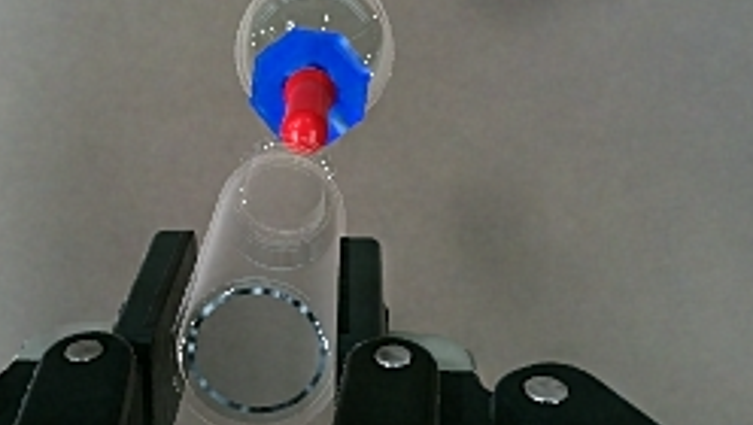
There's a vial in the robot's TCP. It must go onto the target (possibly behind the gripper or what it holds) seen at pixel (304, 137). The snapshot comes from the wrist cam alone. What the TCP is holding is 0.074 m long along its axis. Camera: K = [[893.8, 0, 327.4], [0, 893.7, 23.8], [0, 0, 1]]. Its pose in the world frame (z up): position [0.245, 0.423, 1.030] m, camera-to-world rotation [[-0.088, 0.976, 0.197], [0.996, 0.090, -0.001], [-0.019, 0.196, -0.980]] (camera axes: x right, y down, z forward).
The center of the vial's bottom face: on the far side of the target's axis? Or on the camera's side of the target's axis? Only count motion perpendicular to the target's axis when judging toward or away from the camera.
Far side

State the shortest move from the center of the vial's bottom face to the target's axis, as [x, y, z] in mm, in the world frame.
[-1.6, 2.7, 0.0]

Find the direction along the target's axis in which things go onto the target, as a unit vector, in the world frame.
[0.00, 0.00, -1.00]

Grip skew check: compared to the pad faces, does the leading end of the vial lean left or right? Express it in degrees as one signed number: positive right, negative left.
0
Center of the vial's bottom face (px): (286, 180)
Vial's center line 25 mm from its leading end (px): (278, 226)
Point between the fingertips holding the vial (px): (268, 288)
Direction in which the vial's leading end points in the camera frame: [0.02, -0.20, 0.98]
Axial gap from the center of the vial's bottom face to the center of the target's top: 27 mm
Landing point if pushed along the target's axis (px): (293, 142)
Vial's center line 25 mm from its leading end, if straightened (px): (278, 226)
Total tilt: 0°
